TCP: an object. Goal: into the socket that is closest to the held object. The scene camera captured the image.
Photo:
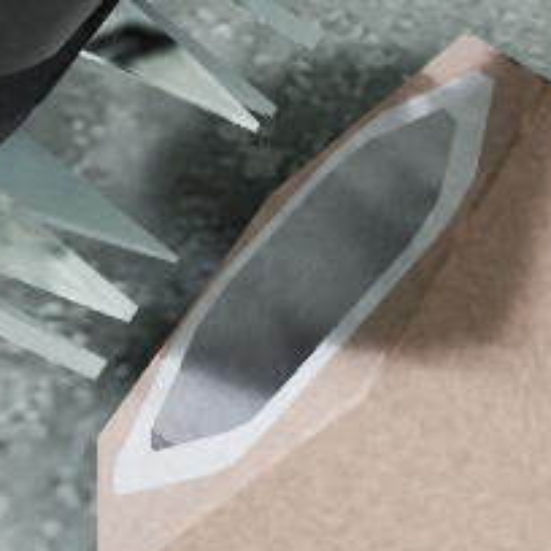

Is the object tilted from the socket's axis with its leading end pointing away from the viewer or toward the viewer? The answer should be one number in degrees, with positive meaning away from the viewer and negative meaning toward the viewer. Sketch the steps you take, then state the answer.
If it were straight, the object would be seen about 78° from end-on
It's seen about 90° from end-on
Its rear end leans 90 - 78 = 12° away from the viewer, so its leading end points toward the viewer
So: -12
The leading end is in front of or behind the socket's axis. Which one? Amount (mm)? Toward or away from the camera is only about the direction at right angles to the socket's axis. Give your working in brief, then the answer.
Leading end at (216, 207), socket at (304, 273)
Gap along the axis ≈ 11.9 mm
Pushed straight in, it lands at (313, 282)
Its miss has a component of 12.7 px toward the viewer
Scale that way ≈ 2.86 px/mm
Offset = 12.7 / 2.86 = 4.4 mm
So: 4.4 mm in front
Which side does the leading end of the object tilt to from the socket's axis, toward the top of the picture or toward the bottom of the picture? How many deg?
9 degrees up
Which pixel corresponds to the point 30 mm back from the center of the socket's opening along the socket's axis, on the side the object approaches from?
(53, 80)
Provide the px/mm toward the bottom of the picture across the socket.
10.4
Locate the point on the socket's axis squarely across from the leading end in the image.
(209, 200)
